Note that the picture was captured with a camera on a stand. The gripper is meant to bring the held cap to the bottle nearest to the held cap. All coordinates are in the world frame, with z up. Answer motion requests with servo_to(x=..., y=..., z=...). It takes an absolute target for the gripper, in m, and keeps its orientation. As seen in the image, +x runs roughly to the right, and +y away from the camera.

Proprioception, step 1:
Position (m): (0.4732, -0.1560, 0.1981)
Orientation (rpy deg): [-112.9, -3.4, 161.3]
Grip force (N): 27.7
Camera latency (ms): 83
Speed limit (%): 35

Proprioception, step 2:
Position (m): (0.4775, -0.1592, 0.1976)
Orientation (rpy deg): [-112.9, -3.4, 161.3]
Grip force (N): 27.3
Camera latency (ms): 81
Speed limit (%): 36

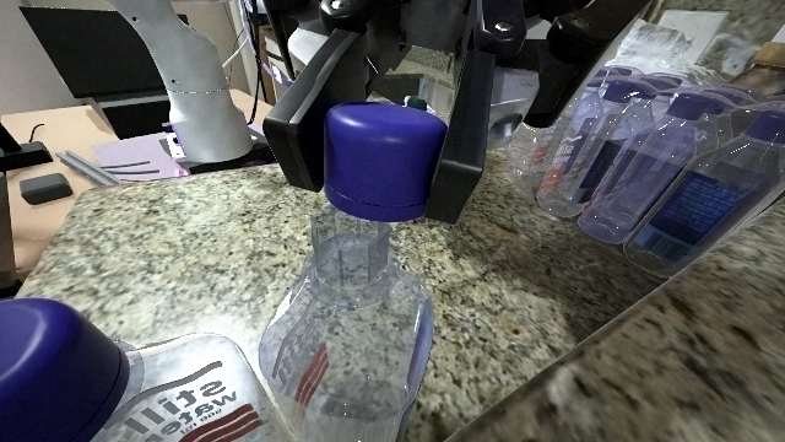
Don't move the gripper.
servo_to(x=0.4775, y=-0.1592, z=0.1976)
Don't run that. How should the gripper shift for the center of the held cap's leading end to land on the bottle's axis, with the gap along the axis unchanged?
servo_to(x=0.4690, y=-0.1574, z=0.1976)
